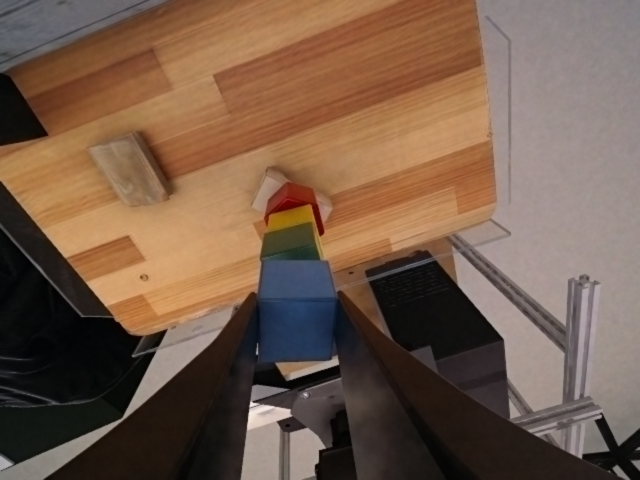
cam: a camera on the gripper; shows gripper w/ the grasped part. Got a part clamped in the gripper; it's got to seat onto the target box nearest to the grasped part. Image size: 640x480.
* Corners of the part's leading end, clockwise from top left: (261, 259), (329, 259), (324, 315), (262, 316)
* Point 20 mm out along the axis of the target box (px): (295, 298)
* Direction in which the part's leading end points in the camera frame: [-0.10, -0.45, 0.89]

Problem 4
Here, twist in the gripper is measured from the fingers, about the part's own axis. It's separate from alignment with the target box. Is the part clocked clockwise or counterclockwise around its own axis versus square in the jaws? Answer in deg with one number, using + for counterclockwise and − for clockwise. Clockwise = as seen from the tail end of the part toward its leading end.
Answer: -1
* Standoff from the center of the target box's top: 20.1 mm
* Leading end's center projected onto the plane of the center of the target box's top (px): (294, 265)

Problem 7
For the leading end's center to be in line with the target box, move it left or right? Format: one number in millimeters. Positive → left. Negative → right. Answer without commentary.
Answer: -0.2
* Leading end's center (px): (294, 288)

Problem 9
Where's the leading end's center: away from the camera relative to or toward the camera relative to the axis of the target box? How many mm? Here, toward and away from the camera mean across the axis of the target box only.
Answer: 5.1 mm toward

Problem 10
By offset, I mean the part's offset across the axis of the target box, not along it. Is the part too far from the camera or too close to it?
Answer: Too close to the camera, by 5.1 mm.
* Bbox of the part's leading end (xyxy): [261, 259, 329, 316]
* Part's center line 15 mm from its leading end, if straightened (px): (295, 310)

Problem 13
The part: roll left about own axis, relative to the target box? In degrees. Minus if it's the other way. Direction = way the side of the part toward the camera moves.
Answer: -16

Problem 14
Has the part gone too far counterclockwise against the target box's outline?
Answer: No
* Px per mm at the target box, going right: 2.0
